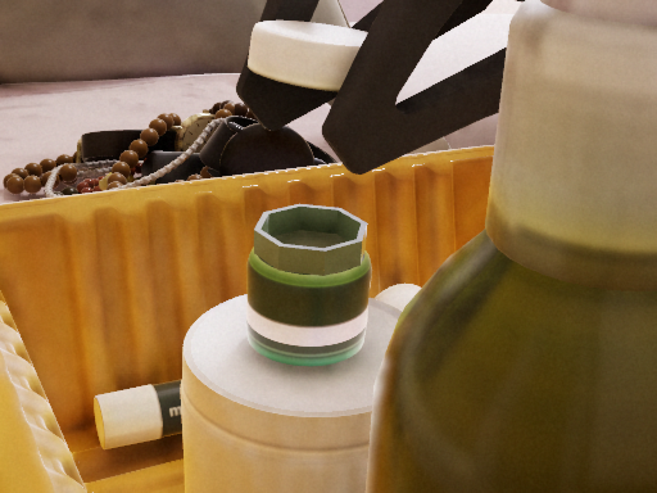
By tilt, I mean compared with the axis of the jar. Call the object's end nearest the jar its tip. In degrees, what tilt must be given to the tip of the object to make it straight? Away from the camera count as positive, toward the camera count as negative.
+4°
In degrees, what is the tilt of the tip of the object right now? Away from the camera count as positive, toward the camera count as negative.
-4°
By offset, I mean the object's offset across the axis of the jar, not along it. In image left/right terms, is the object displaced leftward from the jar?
No
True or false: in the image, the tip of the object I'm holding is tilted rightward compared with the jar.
False
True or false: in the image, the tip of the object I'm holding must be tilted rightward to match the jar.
True
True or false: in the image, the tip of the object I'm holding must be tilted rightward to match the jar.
True
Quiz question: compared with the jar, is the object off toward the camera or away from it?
Away from it
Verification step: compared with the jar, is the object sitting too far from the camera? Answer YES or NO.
YES
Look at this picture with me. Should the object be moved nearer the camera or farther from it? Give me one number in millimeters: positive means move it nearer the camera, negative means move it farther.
+2.9 mm
